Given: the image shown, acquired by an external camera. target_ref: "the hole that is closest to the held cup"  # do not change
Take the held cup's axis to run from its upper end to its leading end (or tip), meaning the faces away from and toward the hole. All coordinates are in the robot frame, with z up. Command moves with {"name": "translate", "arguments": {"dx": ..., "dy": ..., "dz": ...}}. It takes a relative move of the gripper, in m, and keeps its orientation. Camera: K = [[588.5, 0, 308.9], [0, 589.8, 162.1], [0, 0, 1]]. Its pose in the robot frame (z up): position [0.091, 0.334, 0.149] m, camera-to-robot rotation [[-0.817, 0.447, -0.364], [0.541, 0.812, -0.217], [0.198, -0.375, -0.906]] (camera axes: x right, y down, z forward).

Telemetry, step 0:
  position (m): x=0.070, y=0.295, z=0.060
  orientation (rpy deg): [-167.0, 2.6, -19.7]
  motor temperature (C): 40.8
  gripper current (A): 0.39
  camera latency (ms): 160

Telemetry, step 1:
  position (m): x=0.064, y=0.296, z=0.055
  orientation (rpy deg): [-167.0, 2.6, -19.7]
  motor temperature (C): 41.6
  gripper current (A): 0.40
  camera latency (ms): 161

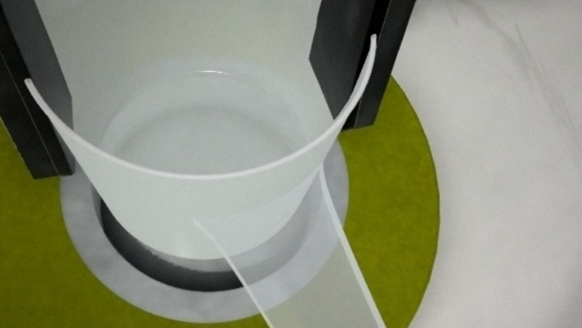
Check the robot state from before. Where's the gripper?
x=0.064, y=0.296, z=0.055

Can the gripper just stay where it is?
{"name": "translate", "arguments": {"dx": 0.000, "dy": 0.000, "dz": 0.000}}

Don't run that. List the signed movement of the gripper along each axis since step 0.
x=-0.006, y=0.001, z=-0.005
